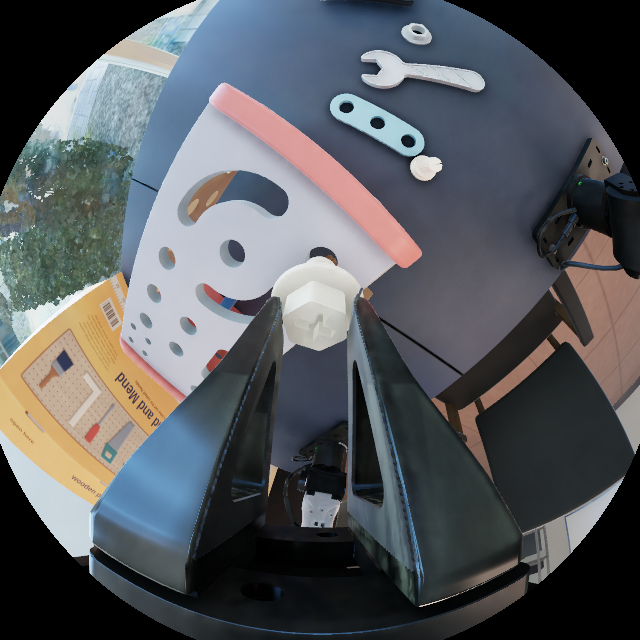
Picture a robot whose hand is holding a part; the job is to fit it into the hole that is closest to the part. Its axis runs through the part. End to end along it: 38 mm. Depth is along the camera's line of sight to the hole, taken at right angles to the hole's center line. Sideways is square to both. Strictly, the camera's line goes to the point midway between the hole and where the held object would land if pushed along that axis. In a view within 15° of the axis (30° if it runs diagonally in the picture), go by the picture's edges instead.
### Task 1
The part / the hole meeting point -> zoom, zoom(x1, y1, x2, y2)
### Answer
zoom(250, 220, 380, 350)
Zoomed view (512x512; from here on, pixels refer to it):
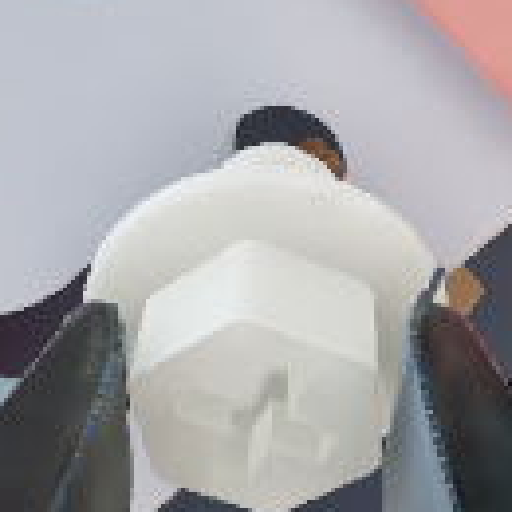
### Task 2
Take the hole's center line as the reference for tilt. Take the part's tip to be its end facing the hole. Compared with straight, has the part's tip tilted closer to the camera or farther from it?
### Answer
Closer to the camera.
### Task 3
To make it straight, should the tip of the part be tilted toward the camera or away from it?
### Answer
The tip should be tilted 5° away from the camera.
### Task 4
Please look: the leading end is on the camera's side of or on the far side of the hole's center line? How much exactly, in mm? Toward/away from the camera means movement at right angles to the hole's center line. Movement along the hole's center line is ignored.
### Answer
0 mm
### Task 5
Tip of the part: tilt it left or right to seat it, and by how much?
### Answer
Right by 12°
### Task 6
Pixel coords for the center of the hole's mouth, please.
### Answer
(281, 168)
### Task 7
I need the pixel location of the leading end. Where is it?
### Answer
(272, 189)
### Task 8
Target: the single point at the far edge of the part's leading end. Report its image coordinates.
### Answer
(246, 231)
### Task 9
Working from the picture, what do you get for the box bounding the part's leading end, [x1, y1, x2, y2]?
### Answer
[215, 138, 329, 237]
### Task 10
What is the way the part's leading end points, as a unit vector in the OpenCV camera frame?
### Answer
[0.04, -0.67, 0.74]
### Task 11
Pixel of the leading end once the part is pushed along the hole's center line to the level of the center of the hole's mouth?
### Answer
(282, 171)
